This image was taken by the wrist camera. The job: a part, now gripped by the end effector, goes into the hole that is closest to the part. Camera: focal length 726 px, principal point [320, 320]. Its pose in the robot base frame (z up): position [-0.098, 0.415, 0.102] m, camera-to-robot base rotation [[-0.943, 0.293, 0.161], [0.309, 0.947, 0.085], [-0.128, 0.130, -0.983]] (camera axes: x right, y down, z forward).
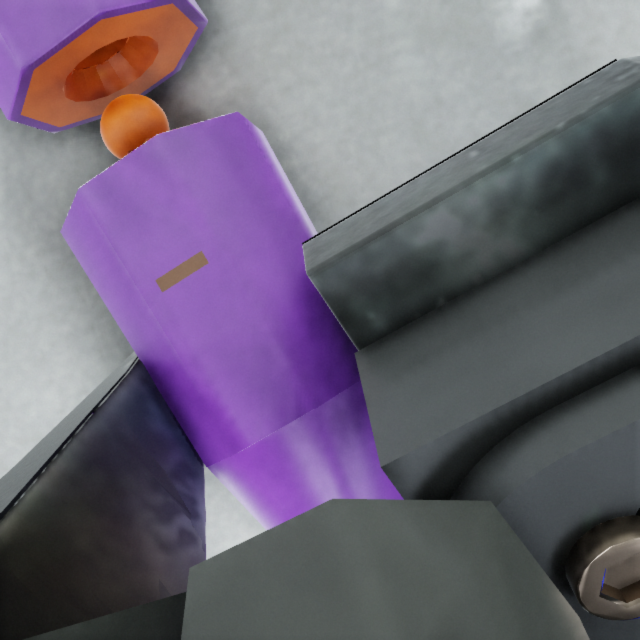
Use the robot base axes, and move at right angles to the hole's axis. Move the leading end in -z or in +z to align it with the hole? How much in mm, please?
0.1 mm -z

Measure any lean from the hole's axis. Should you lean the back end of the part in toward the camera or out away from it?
away

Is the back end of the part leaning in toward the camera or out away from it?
toward

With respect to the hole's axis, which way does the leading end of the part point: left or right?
right

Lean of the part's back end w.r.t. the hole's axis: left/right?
left

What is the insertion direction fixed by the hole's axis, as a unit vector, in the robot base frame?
[0.24, -0.97, -0.02]

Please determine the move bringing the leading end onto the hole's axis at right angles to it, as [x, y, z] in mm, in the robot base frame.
[-1.7, -0.4, -0.1]

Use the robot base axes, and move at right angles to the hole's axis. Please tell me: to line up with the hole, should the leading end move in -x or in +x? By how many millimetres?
1.7 mm -x

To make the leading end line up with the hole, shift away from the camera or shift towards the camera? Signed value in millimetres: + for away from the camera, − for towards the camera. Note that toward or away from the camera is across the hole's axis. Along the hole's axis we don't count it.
-0.3

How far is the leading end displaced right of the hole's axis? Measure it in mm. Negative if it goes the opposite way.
-1.7

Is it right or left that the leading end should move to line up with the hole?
right

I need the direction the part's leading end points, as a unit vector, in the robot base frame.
[0.23, -0.97, -0.10]
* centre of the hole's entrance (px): [111, 69]
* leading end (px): [118, 100]
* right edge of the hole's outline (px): [155, 43]
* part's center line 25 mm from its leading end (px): [194, 231]
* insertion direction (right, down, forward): [-0.52, -0.85, -0.02]
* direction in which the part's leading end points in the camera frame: [-0.50, -0.86, 0.05]
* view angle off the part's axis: 65°
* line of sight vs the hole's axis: 67°
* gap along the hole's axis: 4.9 mm
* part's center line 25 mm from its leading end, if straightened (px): [199, 230]
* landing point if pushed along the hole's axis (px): [102, 75]
